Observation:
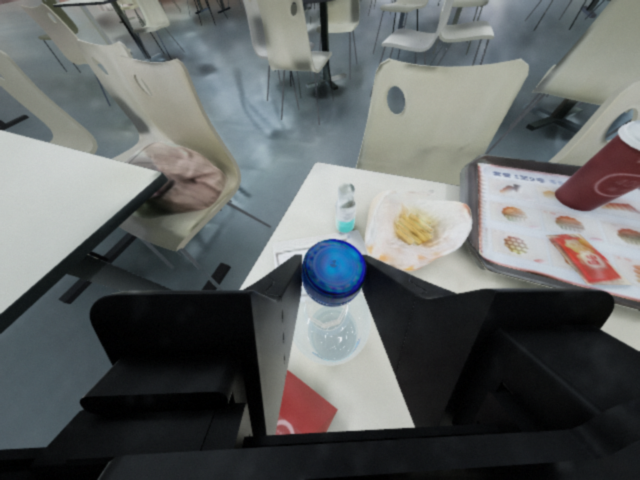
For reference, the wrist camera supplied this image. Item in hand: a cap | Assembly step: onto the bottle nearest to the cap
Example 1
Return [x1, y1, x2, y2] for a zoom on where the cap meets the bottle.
[260, 230, 380, 350]
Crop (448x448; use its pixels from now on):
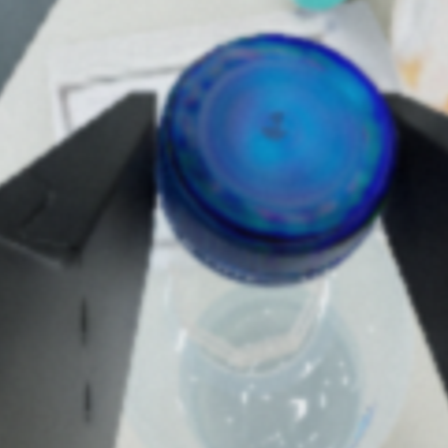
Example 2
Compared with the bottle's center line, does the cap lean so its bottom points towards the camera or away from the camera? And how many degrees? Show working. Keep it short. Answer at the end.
Bottom at (266, 176)
10 mm back along its center line: (275, 147)
If it were straight, that would be at (264, 150)
The difference has a component of 1.3 px away from the camera
At about 6.91 px/mm, that's 1.3 / 6.91 = 0.2 mm
Its back end leans asin(0.2 / 10) = 1° that way, so its bottom points towards the camera
Answer: Towards, 1°
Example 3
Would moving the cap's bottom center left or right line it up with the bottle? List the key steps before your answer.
Bottom at (266, 176), bottle at (245, 272)
Gap along the axis ≈ 25.5 mm
Pushed straight on, it lands at (272, 227)
Its miss has a component of 33.2 px right
Scale that way ≈ 5.72 px/mm
Offset = 33.2 / 5.72 = 5.8 mm
Answer: Left
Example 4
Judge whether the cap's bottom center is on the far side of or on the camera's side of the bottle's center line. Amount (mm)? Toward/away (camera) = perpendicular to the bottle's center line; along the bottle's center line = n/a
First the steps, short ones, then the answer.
Bottom at (266, 176), bottle at (245, 272)
Gap along the axis ≈ 25.5 mm
Pushed straight on, it lands at (272, 227)
Its miss has a component of 39.9 px away from the camera
Scale that way ≈ 5.77 px/mm
Offset = 39.9 / 5.77 = 6.9 mm
Answer: Far side, 6.9 mm
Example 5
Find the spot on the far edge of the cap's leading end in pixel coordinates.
(249, 82)
